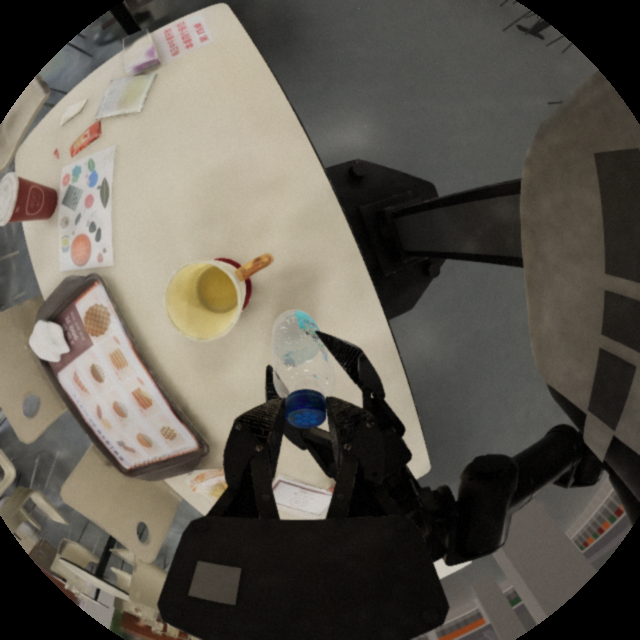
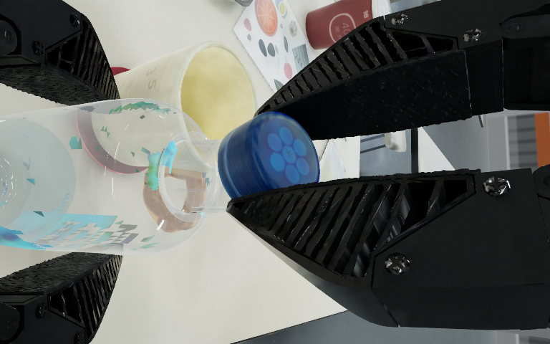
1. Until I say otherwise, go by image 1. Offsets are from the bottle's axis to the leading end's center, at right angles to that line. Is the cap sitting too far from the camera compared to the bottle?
No

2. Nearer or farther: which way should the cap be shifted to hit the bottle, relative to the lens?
Farther

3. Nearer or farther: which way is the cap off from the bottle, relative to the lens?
Nearer

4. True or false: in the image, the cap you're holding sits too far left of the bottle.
True

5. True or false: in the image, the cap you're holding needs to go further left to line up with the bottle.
False

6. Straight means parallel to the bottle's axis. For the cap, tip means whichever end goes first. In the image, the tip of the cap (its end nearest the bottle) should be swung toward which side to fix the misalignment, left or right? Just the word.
left

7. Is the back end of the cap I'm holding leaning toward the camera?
No.

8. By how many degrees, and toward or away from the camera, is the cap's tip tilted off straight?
19 degrees, toward the camera.

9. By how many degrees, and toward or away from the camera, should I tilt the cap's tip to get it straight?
19 degrees, away from the camera.
